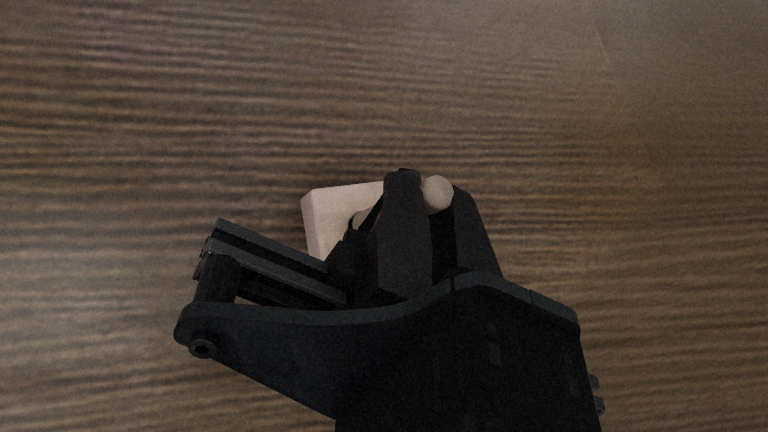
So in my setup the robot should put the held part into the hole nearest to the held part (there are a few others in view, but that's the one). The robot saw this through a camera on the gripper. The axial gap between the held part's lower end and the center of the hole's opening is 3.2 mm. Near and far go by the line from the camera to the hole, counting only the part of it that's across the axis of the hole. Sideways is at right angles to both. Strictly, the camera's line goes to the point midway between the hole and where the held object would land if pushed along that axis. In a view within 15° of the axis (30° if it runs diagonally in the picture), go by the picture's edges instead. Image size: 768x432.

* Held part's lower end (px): (365, 225)
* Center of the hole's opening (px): (363, 226)
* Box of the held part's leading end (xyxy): [352, 211, 378, 239]
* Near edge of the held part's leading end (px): (353, 231)
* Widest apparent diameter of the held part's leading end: 29 px
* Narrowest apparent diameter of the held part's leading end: 26 px
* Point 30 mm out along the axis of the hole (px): (396, 210)
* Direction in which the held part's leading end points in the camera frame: [-0.39, 0.19, 0.90]
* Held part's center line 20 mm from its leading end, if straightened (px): (386, 215)
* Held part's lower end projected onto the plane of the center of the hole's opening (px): (362, 226)
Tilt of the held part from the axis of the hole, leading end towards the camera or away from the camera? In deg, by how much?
Towards, 5°
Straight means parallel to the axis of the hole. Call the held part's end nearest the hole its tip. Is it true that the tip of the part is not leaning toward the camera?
No
